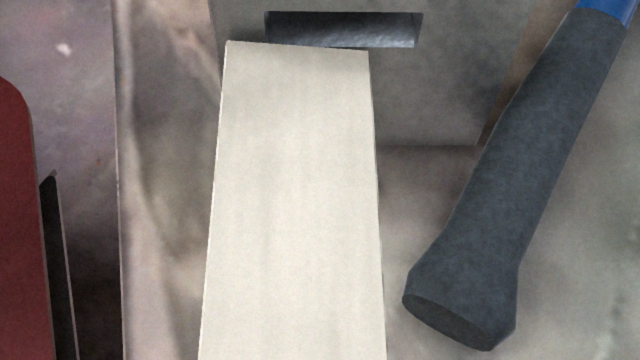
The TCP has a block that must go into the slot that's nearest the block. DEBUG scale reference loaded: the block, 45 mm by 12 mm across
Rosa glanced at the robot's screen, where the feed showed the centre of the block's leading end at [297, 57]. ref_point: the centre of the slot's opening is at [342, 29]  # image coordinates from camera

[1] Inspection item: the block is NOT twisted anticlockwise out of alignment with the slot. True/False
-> True

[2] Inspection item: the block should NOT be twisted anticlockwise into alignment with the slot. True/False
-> False

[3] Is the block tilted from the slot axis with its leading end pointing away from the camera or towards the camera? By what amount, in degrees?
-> 0 degrees

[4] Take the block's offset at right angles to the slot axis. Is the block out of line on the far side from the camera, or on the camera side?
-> On the far side from the camera, 9 mm.

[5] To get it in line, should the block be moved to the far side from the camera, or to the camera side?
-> To the camera side, 9 mm.

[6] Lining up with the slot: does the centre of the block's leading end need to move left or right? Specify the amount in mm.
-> 15 mm right

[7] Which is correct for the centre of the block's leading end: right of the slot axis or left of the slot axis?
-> Left

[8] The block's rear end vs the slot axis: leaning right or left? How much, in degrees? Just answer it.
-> 0 degrees

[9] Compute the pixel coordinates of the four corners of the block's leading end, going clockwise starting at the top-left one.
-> [226, 38], [369, 49], [363, 74], [226, 64]

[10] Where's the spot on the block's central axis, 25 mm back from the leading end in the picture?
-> [296, 120]

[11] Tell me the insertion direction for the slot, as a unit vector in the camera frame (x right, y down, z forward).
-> [-0.02, -0.86, 0.52]

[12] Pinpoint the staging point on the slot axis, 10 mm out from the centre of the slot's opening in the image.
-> [344, 54]

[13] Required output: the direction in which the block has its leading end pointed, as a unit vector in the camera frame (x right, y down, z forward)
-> [-0.01, -0.86, 0.52]

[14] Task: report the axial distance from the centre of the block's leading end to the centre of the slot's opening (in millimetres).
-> 3

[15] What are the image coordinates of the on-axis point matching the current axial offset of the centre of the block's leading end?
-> [343, 36]

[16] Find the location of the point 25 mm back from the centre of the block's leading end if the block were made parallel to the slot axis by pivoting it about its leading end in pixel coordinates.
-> [296, 120]

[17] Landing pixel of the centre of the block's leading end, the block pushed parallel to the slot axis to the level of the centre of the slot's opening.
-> [297, 50]

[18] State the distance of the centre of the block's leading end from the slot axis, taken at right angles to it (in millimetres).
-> 17
